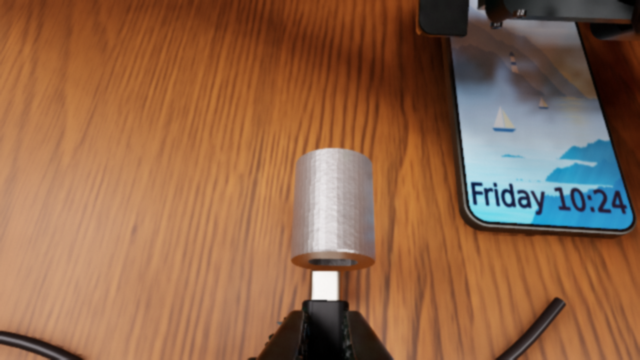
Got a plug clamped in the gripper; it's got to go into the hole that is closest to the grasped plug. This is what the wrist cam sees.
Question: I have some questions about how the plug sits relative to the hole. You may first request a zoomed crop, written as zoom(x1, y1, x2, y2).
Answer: zoom(260, 200, 420, 360)
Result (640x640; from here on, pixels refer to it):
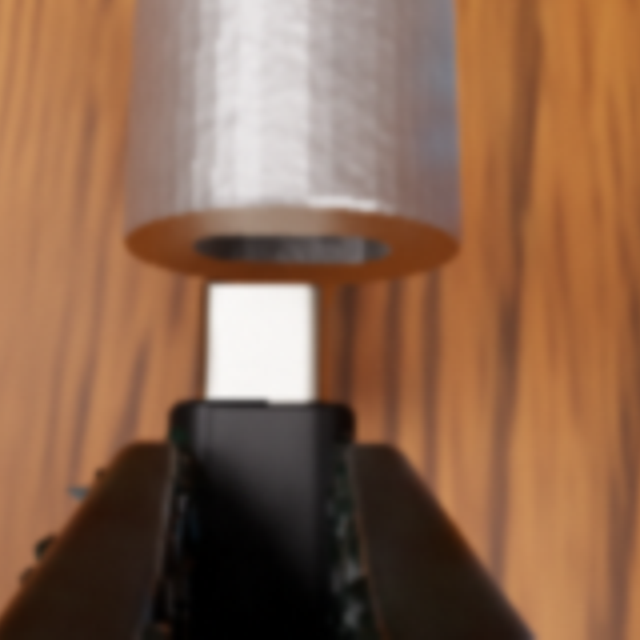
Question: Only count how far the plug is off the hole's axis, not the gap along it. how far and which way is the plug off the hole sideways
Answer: 2 mm left
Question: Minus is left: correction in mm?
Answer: 2 mm
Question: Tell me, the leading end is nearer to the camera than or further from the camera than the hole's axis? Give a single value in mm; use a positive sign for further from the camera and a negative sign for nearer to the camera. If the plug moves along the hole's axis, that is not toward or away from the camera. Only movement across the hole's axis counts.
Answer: 3
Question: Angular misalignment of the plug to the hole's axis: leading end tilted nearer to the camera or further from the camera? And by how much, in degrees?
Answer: Nearer, 2 deg
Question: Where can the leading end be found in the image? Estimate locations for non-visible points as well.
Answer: (263, 287)
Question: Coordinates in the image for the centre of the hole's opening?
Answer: (291, 249)
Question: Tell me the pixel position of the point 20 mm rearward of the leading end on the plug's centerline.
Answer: (259, 619)
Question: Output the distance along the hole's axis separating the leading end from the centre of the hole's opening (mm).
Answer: 2 mm
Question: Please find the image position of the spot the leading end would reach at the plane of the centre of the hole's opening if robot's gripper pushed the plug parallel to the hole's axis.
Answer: (263, 260)
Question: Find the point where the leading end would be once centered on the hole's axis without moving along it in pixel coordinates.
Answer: (291, 276)
